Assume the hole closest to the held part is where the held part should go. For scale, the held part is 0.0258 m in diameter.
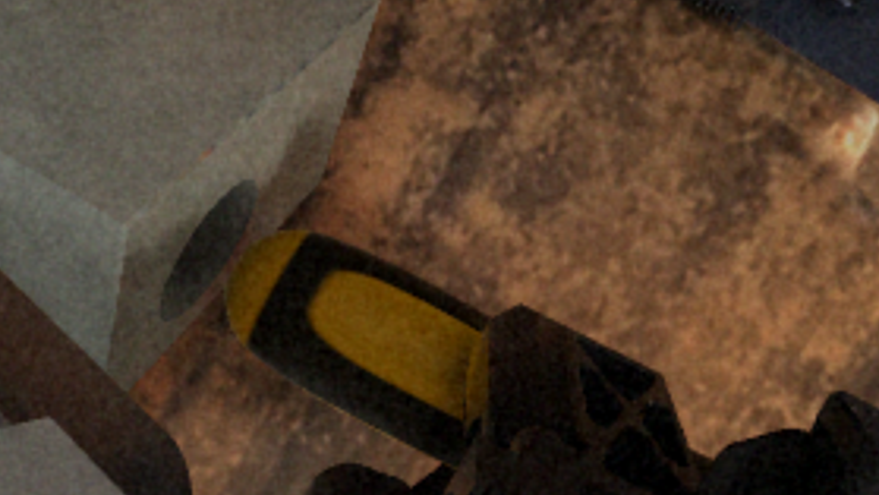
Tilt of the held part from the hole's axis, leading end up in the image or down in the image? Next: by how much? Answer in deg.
2° down

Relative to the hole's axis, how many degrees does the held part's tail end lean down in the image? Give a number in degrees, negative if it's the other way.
-2

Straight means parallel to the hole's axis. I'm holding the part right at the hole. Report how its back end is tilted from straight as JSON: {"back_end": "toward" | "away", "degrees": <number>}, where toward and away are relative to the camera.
{"back_end": "away", "degrees": 4}

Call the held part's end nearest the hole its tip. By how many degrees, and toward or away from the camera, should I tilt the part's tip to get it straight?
4 degrees, away from the camera.

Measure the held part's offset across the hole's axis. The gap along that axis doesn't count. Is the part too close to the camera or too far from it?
Too far

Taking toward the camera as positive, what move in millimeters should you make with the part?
9.8 mm

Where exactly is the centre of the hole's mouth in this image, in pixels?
[210, 249]

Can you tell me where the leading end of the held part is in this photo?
[235, 264]

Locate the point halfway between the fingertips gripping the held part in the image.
[508, 393]

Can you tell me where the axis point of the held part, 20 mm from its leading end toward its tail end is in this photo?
[337, 319]

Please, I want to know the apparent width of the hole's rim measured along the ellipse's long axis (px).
168

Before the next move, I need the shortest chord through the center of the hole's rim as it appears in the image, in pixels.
44

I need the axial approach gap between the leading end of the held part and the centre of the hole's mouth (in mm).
2.3

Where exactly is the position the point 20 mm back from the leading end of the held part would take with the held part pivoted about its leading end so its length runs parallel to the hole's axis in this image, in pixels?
[334, 323]

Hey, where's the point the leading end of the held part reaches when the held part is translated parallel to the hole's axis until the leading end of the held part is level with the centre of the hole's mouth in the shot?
[223, 257]

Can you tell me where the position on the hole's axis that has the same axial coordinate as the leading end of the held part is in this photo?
[222, 256]

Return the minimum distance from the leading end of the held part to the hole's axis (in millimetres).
9.8
